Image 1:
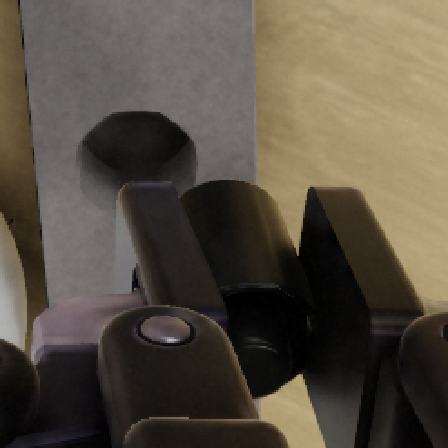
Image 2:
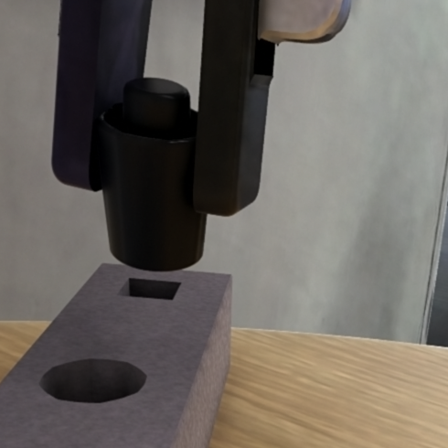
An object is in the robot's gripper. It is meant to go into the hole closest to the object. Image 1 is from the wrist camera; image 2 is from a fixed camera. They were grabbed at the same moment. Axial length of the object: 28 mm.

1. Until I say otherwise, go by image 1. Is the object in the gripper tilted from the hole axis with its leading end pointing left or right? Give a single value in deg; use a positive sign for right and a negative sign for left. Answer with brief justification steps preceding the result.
Leading end at [222, 225]
20 mm back along its center line: [241, 327]
If it were straight, that would be at [233, 304]
The difference has a component of 7.0 px right
At about 8.47 px/mm, that's 7.0 / 8.47 = 0.8 mm
Its rear end leans asin(0.8 / 20) = 2° that way, so its leading end points left
=> -2

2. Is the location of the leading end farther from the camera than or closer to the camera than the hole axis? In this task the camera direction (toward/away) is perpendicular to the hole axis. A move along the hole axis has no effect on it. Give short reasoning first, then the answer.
Image 1: leading end at [222, 225], hole at [136, 166]
Image 2: leading end at [157, 250], hole at [94, 379]
Let g be the gap along the axis, d the offset away from image 1's camera, and s the offset to the right in image 1
s ≈ 11.2 mm
In image 1 it looks 8.2 mm out along the axis: 0.43 g + 0.9 d - 0.06 s = 8.2
In image 2 it looks 21.9 mm out along the axis: 0.9 g - 0.43 d - 0.11 s = 21.9
Solving: g = 24.8 mm, d = -2.0 mm
=> closer

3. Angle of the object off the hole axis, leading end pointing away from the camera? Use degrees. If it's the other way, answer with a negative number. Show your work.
Leading end at [222, 225]
20 mm back along its center line: [241, 327]
If it were straight, that would be at [233, 304]
The difference has a component of 25.1 px farther from the camera
At about 7.09 px/mm, that's 25.1 / 7.09 = 3.5 mm
Its rear end leans asin(3.5 / 20) = 10° that way, so its leading end points closer to the camera
=> -10

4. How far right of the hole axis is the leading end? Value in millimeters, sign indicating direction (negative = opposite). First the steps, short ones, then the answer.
Leading end at [222, 225], hole at [136, 166]
Gap along the axis ≈ 24.7 mm
Pushed straight in, it lands at [210, 147]
Its miss has a component of 76.0 px right
Scale that way ≈ 6.76 px/mm
Offset = 76.0 / 6.76 = 11.2 mm
=> 11.2
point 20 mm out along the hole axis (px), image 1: [137, 229]
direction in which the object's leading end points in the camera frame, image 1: [0.03, -0.60, 0.80]
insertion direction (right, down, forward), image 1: [0.10, -0.45, 0.89]
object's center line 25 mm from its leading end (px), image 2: [157, 105]
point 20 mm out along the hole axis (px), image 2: [88, 275]
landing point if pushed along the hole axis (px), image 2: [159, 378]
